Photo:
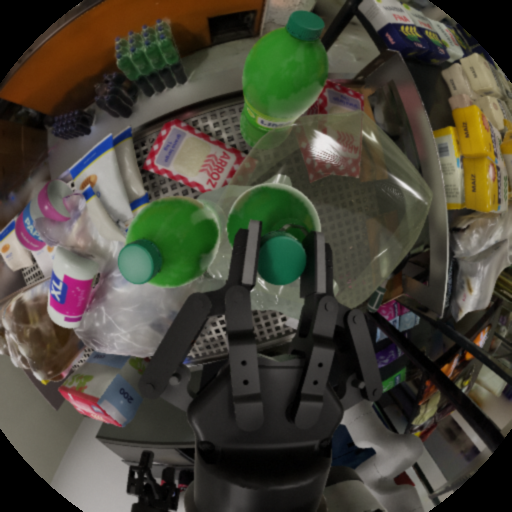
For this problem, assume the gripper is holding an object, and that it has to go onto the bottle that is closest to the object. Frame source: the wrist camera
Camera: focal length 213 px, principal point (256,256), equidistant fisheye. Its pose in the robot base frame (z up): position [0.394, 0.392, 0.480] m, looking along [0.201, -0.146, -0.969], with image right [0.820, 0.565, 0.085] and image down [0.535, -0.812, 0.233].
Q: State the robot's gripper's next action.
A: Move the object 13 mm right and 6 mm up in the image. Then push it straight on.
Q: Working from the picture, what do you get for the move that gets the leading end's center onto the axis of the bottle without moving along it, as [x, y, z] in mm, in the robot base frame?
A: [7.6, 12.4, 0.0]
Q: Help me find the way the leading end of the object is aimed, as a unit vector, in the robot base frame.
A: [-0.01, 0.03, -1.00]
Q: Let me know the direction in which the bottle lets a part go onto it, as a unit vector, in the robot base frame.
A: [0.00, 0.00, -1.00]
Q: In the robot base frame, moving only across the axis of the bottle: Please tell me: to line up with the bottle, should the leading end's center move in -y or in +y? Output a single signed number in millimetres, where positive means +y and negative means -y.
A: +12
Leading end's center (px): (277,254)
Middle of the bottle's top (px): (295,243)
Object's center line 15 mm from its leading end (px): (281,261)
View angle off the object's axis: 17.8°
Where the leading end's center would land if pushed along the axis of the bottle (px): (275,252)
